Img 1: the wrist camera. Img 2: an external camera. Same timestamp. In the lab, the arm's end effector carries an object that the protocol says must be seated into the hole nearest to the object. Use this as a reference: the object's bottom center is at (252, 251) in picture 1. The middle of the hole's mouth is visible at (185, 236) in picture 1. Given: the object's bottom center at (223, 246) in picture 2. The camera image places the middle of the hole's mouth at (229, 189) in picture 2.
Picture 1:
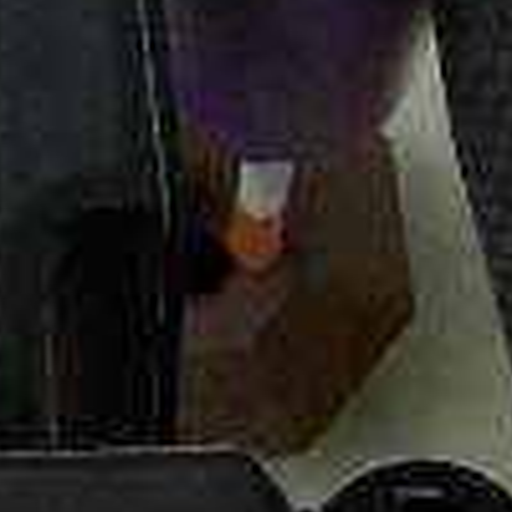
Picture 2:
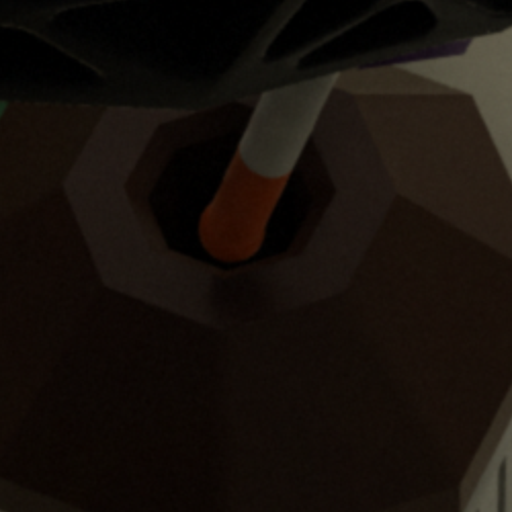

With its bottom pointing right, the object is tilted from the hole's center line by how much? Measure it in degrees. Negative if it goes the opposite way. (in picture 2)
-16

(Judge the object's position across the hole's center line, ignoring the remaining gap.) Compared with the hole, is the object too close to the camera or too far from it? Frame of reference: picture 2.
Too close
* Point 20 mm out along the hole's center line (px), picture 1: (178, 202)
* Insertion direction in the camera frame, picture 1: [0.04, 0.33, 0.94]
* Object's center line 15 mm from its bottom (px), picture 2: (279, 128)
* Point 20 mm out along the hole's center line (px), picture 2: (220, 25)
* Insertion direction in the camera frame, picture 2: [-0.01, 0.50, 0.87]
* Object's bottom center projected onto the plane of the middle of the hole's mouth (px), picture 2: (224, 265)
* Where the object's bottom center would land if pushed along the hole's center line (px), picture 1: (252, 255)
